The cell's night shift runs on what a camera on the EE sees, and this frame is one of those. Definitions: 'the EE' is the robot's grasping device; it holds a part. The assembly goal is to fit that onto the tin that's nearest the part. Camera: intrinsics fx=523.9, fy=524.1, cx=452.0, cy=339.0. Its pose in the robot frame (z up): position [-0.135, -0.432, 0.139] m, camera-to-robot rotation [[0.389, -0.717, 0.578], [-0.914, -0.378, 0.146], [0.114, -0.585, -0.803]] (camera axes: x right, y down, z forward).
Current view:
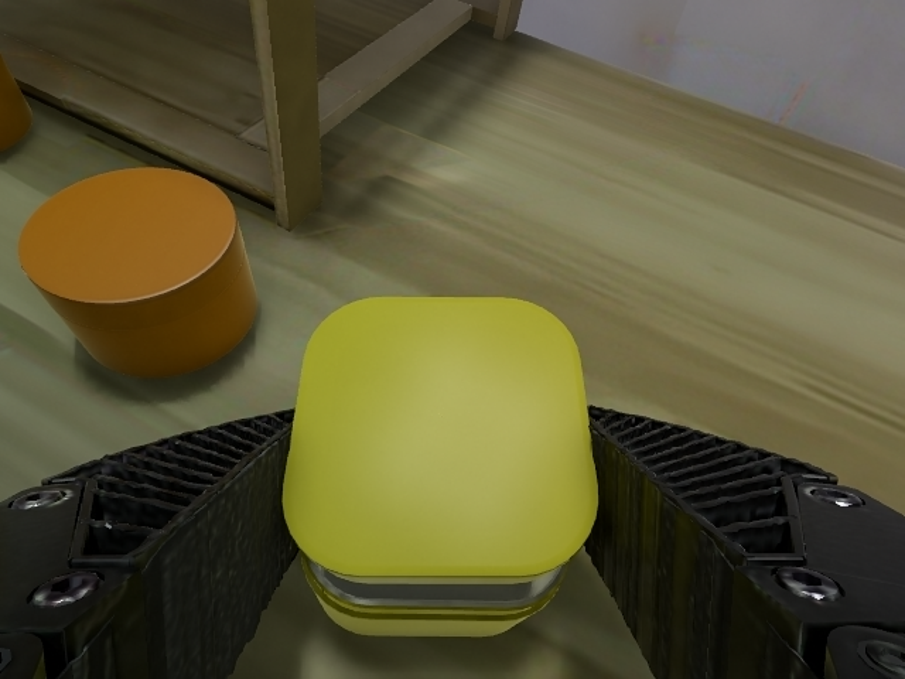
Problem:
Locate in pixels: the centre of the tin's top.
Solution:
(440, 470)
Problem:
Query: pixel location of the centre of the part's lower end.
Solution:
(442, 436)
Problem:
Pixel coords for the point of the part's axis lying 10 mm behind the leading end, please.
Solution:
(441, 418)
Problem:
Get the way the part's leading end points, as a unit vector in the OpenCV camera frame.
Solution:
[-0.01, 0.50, 0.86]
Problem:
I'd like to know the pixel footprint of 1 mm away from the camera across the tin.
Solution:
4.5
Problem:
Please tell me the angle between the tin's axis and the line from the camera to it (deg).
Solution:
22.6 deg
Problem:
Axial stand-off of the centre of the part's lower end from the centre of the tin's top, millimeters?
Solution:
8 mm
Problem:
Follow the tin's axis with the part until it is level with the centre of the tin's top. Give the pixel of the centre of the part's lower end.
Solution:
(438, 452)
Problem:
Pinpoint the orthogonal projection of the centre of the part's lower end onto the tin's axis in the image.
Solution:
(444, 456)
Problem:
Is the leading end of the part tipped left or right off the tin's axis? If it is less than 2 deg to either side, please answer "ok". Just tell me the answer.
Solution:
right
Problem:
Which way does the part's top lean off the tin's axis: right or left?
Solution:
left
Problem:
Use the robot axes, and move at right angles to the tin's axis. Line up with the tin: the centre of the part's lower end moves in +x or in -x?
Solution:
-x
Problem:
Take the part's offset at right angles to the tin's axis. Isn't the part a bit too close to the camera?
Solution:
No
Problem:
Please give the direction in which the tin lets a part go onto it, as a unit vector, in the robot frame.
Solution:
[0.00, 0.00, -1.00]
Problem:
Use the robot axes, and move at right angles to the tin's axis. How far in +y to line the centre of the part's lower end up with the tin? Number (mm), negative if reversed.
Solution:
-2
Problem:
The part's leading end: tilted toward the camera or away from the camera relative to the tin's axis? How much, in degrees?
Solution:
away, 7.1 deg
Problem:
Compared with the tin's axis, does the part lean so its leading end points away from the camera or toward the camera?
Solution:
away
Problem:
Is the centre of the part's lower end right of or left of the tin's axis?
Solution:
left
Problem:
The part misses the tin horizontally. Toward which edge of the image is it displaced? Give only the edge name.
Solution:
left
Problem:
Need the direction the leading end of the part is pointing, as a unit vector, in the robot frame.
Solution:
[0.14, -0.05, -0.99]
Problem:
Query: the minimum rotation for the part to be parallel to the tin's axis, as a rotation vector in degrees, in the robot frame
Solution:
[3, 8, 0]
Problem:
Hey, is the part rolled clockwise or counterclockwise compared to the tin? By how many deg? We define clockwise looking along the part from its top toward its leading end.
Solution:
clockwise, 0.2 deg
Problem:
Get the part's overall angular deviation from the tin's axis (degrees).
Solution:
8.4 deg
